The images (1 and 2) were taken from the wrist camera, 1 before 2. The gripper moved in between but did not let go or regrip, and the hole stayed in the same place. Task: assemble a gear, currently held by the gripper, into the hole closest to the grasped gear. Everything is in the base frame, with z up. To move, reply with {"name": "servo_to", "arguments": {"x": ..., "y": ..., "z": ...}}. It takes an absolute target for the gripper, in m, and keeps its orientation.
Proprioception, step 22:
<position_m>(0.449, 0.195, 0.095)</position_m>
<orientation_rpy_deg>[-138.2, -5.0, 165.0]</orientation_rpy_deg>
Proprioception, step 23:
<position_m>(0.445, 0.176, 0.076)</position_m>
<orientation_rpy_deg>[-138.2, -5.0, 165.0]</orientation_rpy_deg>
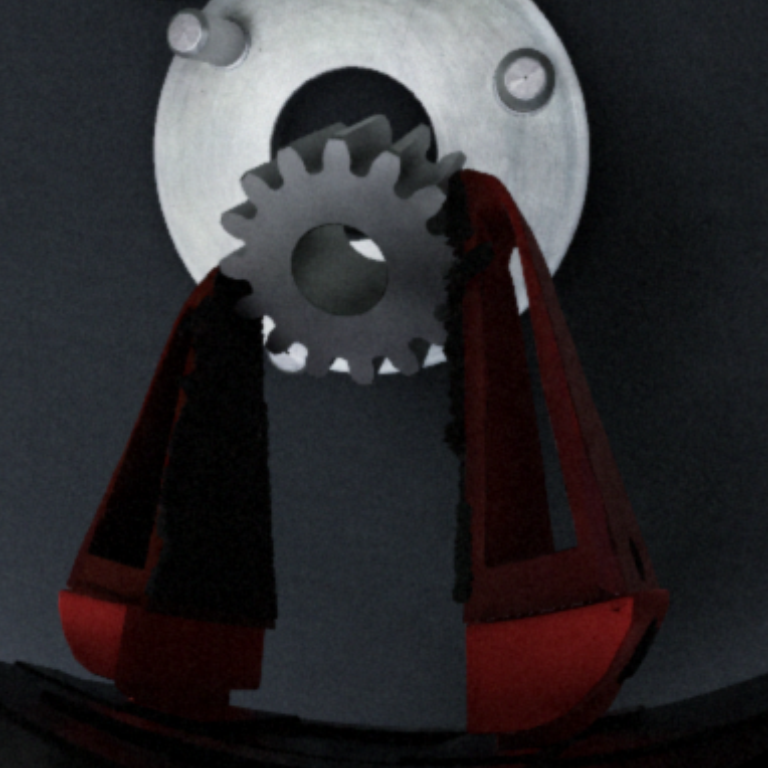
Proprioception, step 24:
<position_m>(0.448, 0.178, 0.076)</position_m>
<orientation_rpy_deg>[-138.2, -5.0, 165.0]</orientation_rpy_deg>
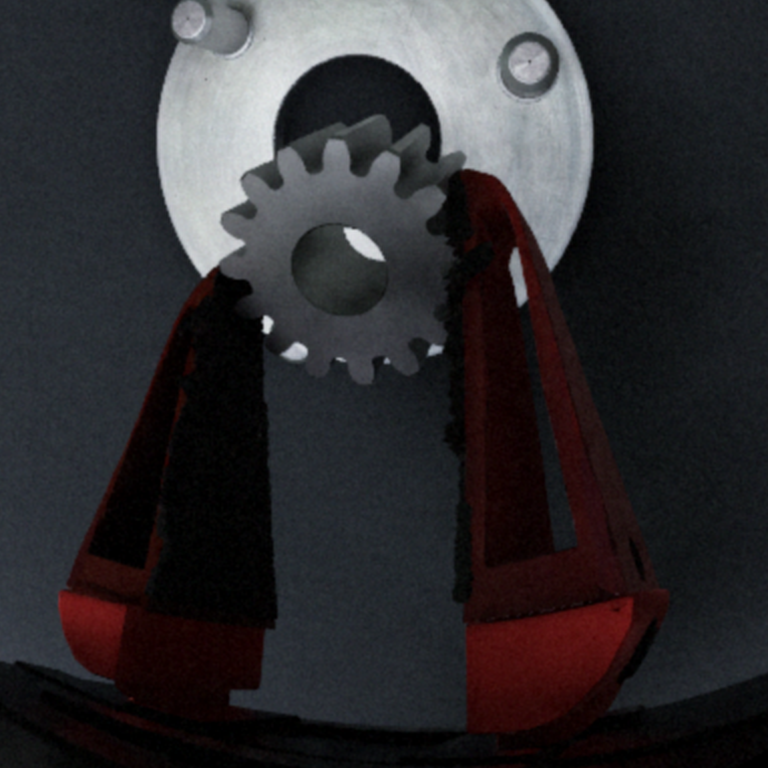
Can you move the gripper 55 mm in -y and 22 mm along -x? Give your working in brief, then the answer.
Now at (0.448, 0.178, 0.076)
Move by (-0.022, -0.055, 0.000)
x: 0.448 - 0.022 = 0.426
y: 0.178 - 0.055 = 0.123
z: 0.076 + 0.000 = 0.076
Answer: {"name": "servo_to", "arguments": {"x": 0.426, "y": 0.123, "z": 0.076}}
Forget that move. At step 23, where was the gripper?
(0.445, 0.176, 0.076)
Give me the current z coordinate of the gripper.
0.076 m
